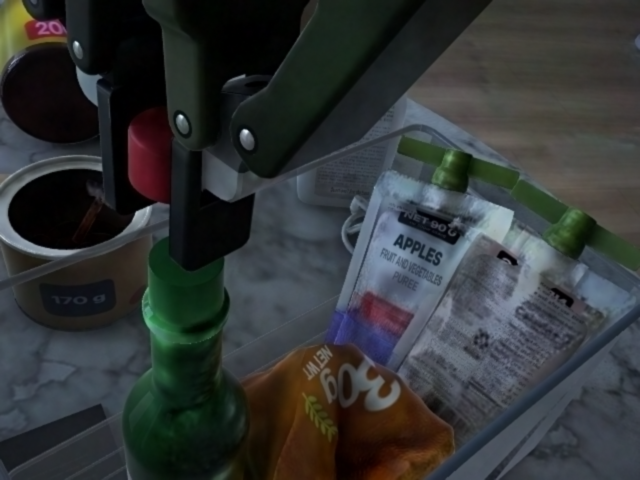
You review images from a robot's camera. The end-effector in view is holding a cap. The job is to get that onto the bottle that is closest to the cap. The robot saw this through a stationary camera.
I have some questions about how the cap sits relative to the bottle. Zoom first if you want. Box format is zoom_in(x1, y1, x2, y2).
zoom_in(60, 100, 280, 320)
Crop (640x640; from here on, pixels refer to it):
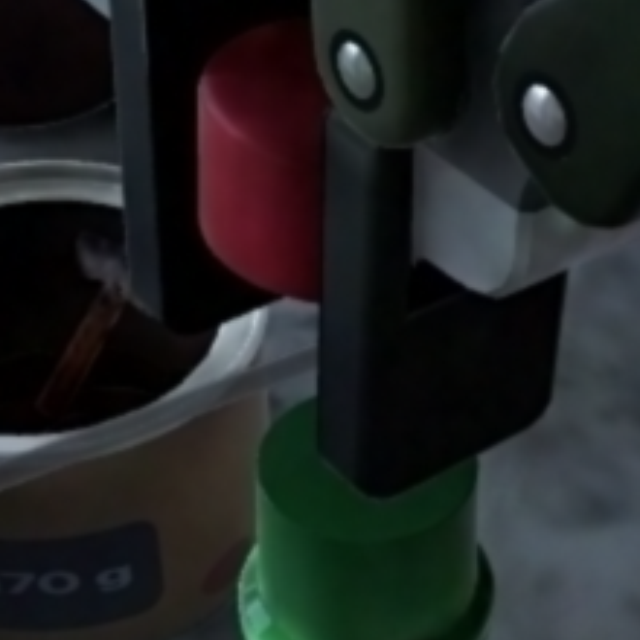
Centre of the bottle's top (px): [368, 460]
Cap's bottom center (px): [343, 224]
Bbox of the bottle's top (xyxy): [254, 384, 479, 542]
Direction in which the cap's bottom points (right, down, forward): [-0.19, 0.75, 0.63]
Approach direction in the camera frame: [-0.14, 0.72, 0.68]
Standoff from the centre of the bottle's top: 27.4 mm
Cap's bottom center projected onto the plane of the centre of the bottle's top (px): [345, 445]
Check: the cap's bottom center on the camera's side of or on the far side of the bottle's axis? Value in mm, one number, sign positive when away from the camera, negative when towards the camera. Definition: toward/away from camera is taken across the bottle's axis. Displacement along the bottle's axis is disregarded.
2.1
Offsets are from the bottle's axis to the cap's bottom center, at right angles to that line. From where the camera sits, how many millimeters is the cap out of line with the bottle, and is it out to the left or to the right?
2.2 mm, to the left
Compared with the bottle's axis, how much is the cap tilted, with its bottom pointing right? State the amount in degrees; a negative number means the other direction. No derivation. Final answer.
-3
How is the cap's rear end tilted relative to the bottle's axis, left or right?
Right
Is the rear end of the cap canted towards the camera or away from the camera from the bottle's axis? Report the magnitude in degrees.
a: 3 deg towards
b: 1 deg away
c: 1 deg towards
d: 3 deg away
d
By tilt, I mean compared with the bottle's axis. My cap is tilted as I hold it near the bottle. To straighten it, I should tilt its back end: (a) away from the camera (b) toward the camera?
b
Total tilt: 5 deg
